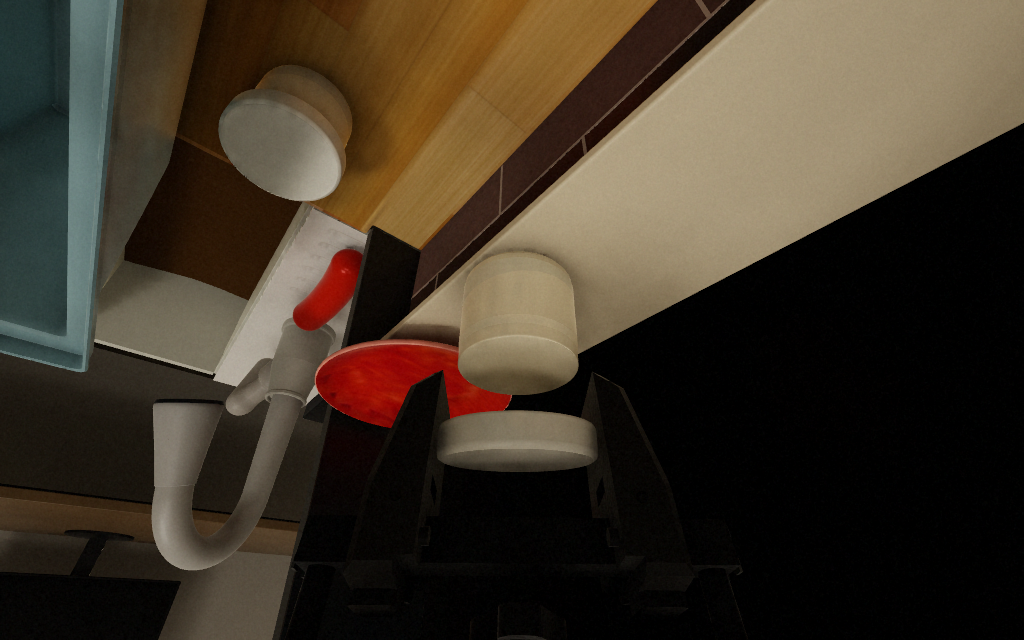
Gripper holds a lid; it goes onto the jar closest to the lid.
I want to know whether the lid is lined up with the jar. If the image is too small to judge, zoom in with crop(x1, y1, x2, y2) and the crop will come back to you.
crop(350, 290, 590, 530)
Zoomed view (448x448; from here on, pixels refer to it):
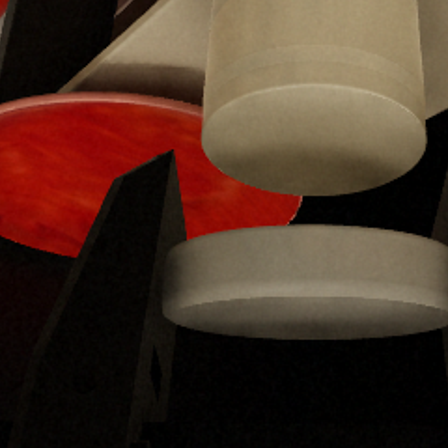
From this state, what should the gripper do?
Swing the lid's rear end 9 degrees towards the camera, pivoting on its leading end. Move the lid 3.1 mm away from the camera. Then push it straight on.
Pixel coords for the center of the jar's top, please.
(313, 148)
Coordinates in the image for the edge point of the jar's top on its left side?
(200, 147)
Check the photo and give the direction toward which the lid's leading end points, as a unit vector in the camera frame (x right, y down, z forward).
[0.01, -0.89, 0.45]
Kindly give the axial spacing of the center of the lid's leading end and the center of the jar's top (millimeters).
21.7
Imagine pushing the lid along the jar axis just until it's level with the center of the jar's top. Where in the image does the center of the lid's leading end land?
(312, 139)
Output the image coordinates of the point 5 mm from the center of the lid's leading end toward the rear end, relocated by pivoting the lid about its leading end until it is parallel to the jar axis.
(311, 293)
